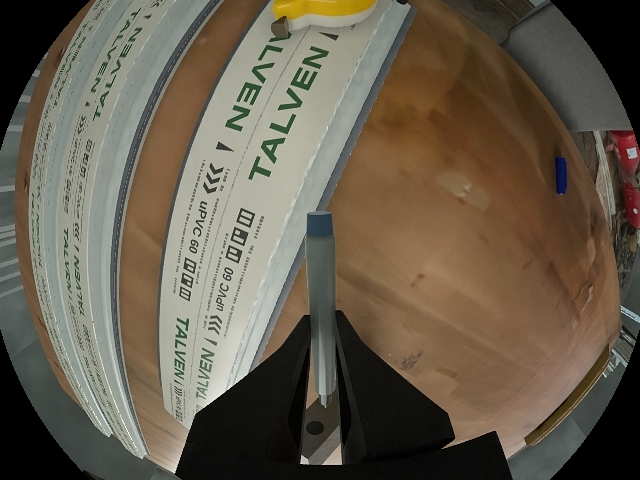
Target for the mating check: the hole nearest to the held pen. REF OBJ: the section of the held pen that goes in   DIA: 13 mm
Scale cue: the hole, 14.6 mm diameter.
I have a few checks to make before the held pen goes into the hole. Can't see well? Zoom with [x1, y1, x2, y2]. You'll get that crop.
[280, 340, 390, 450]
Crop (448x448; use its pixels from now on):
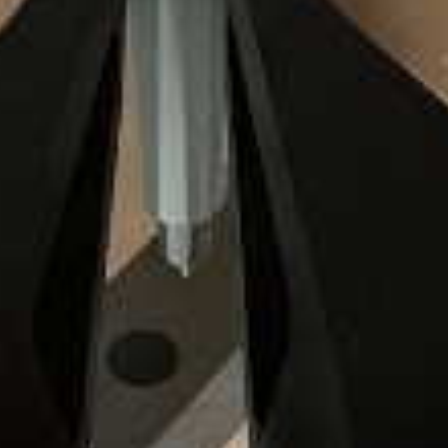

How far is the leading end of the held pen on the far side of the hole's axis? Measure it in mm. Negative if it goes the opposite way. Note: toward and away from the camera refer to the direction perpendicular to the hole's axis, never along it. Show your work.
Leading end at (185, 272), hole at (143, 358)
Gap along the axis ≈ 37.6 mm
Pushed straight in, it lands at (184, 365)
Its miss has a component of 8.1 px closer to the camera
Scale that way ≈ 3.96 px/mm
Offset = 8.1 / 3.96 = 2.0 mm
Answer: -2.0
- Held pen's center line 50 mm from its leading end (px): (179, 84)
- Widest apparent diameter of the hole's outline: 74 px
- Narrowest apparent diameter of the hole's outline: 58 px
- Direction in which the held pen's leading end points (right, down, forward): [0.03, 0.97, 0.26]
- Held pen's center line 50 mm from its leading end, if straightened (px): (186, 83)
